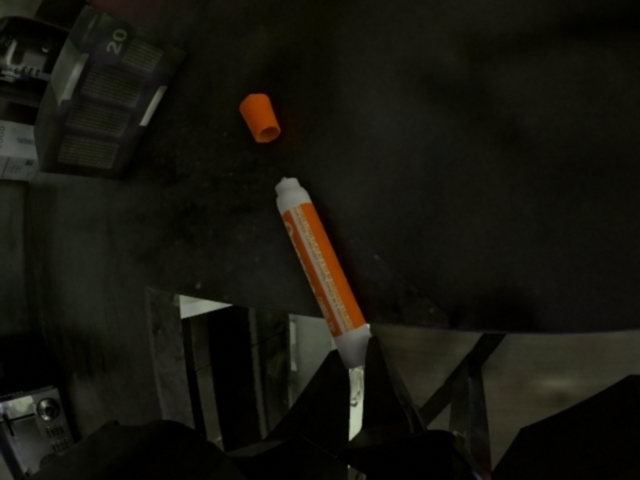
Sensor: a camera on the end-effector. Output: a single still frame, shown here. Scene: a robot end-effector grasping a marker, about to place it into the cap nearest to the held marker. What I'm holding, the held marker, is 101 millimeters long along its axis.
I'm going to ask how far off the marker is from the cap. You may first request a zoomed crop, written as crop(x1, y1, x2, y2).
crop(180, 90, 370, 280)
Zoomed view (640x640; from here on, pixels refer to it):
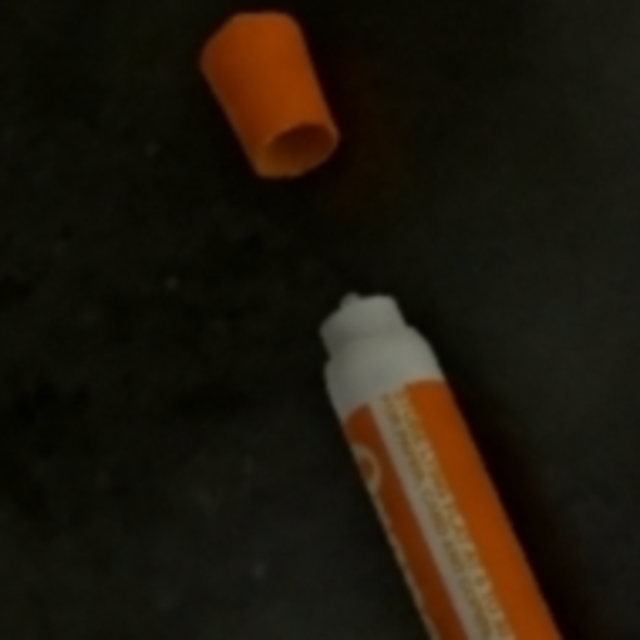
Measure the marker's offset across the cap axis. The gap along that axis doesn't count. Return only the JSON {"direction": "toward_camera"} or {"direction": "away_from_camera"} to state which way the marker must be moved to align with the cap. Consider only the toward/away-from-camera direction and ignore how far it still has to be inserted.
{"direction": "toward_camera"}
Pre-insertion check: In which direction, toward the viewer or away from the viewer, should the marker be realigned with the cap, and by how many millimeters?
Toward the viewer, 2 mm
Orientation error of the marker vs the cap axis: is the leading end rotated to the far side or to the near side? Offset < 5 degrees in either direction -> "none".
none
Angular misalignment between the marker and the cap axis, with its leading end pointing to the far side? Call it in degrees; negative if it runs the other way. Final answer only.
0
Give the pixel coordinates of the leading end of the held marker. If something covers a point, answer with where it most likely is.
[348, 295]
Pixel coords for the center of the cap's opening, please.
[295, 150]
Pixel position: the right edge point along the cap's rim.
[333, 134]
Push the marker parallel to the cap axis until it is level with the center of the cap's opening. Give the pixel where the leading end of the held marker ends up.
[289, 160]
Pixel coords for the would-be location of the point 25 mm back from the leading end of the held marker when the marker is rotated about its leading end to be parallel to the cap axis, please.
[411, 437]
